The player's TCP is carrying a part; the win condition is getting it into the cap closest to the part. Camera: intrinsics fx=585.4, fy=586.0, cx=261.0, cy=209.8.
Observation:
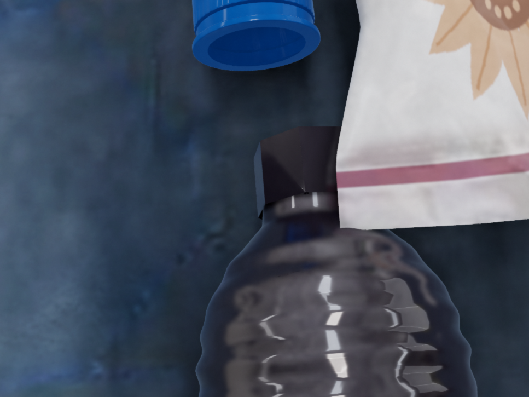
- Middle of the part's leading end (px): (308, 149)
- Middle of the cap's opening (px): (256, 48)
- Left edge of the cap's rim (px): (207, 53)
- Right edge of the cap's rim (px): (306, 42)
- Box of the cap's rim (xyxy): [207, 26, 304, 66]
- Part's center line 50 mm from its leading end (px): (331, 372)
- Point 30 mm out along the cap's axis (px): (268, 163)
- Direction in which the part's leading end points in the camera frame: [-0.07, -0.95, 0.30]
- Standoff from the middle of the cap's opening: 29.5 mm
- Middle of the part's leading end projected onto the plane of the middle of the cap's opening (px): (295, 28)
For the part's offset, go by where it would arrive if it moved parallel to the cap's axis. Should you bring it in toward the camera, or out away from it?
Out away from it
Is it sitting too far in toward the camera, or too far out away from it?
Too far in toward the camera
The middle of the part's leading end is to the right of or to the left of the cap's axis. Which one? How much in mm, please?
Right, 9.9 mm
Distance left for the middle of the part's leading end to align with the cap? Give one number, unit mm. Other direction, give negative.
9.9
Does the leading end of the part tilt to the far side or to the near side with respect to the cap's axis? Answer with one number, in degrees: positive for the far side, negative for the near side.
11
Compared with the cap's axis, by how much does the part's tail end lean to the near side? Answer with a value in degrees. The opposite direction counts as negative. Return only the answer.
11
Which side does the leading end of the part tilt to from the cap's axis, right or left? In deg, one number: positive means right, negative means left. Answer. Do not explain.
1
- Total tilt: 11°
